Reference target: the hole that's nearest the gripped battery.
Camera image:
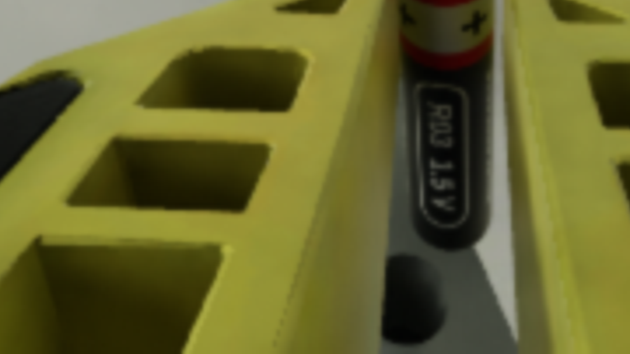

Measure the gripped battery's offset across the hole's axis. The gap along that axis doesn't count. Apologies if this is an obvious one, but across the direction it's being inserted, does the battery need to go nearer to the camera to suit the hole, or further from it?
nearer

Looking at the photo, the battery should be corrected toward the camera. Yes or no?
Yes

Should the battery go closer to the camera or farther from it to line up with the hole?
Closer

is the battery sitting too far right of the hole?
yes

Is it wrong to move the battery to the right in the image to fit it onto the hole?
Yes

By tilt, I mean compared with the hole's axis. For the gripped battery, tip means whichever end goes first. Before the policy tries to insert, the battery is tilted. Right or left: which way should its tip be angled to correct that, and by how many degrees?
Left, 5.2 degrees
